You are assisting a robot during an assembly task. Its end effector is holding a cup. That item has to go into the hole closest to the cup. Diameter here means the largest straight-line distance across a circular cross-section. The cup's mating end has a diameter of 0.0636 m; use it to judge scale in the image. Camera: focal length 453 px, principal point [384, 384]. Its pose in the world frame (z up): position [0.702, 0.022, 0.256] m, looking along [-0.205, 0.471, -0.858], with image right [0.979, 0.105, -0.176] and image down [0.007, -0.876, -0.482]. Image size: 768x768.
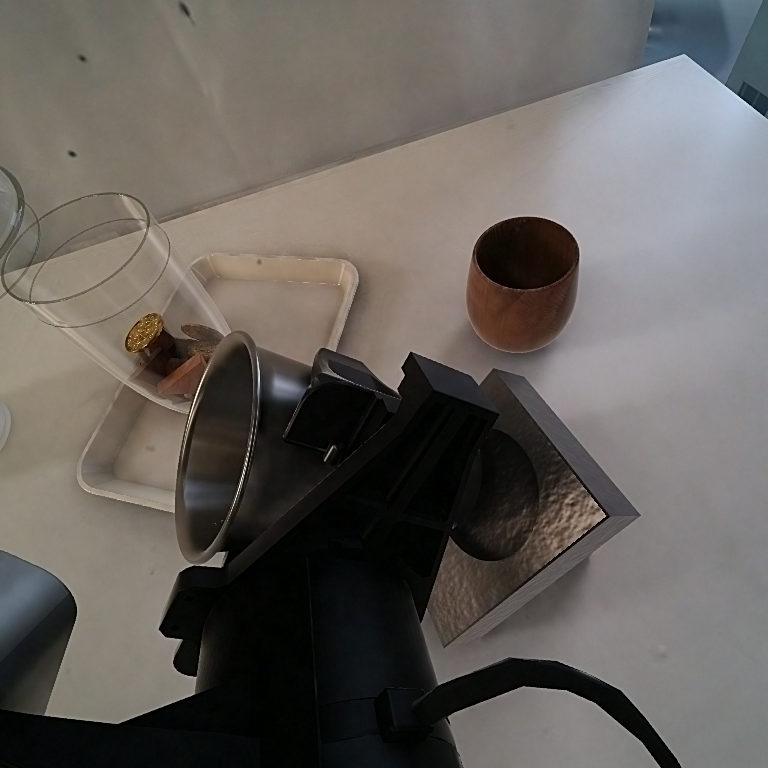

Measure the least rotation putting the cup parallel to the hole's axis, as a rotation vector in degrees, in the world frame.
[2, 0, 2]

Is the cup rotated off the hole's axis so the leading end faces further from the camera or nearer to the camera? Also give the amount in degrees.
Nearer, 1°

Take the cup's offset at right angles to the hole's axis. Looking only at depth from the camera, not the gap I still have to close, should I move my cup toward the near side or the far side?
Toward the near side.

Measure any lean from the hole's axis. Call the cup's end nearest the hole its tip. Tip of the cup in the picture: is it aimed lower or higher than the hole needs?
lower

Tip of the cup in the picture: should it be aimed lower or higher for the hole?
higher

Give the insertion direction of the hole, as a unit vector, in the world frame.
[0.65, 0.22, -0.72]

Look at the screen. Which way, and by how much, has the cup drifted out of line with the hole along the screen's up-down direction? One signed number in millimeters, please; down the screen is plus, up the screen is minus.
-9 mm

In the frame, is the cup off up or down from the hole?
up

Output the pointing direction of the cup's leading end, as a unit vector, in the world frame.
[0.66, 0.17, -0.73]

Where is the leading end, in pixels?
[440, 472]

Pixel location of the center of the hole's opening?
[482, 492]

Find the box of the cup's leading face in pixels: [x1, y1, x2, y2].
[404, 416, 483, 531]

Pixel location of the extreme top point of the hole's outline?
[482, 427]

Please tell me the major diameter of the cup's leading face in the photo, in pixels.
115 px

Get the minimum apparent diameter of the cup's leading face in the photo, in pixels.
79 px

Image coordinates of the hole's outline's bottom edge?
[482, 560]

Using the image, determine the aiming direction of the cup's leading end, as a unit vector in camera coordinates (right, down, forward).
[0.80, 0.21, 0.57]

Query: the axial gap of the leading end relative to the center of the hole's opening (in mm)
3 mm

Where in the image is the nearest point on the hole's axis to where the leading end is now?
[478, 492]
